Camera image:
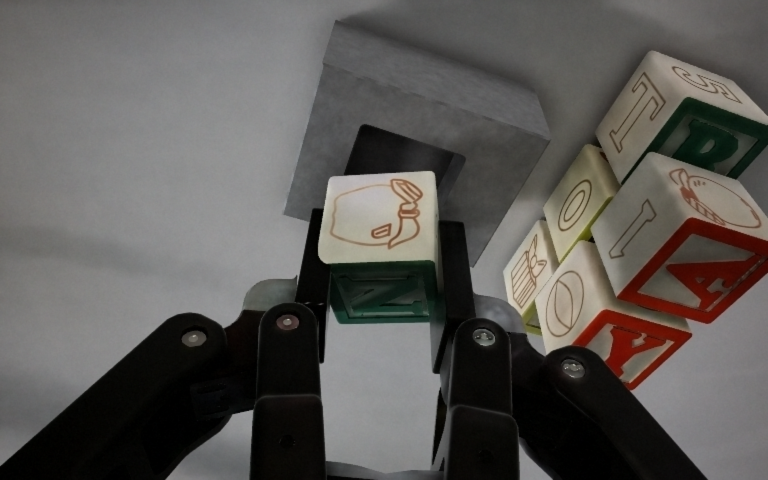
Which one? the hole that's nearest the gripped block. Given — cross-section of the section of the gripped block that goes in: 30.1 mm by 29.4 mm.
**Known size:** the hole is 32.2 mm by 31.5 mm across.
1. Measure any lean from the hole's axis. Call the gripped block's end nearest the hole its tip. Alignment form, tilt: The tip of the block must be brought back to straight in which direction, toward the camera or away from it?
The tip must be brought back 12° away from the camera.

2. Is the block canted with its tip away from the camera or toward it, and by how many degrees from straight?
Tip toward the camera, 12°

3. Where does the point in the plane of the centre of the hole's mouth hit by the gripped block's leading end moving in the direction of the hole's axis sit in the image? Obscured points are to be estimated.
[388, 197]

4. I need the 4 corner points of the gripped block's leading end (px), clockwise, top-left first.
[328, 174], [434, 168], [440, 236], [348, 240]

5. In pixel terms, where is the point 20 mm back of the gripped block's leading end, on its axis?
[384, 263]

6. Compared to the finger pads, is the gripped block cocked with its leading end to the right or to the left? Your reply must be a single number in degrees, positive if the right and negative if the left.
0

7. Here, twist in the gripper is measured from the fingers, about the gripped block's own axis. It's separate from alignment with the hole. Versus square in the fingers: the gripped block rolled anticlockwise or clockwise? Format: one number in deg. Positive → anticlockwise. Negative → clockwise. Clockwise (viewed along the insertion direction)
13

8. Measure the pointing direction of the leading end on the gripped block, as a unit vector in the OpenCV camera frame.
[0.05, -0.80, 0.60]

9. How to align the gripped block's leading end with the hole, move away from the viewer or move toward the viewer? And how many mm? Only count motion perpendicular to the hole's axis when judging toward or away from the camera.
4.7 mm toward

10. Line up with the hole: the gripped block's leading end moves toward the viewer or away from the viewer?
Toward

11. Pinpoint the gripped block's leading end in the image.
[387, 207]

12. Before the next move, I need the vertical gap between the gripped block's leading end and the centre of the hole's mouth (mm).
5.1

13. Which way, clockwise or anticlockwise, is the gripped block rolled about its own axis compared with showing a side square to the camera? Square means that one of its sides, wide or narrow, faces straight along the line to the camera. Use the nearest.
Anticlockwise

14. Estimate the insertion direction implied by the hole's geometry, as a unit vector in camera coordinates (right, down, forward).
[0.04, -0.65, 0.76]

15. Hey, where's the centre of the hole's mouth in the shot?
[396, 184]

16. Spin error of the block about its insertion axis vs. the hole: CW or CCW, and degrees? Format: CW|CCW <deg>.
CCW 26

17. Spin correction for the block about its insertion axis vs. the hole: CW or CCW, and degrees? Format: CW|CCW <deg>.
CW 26
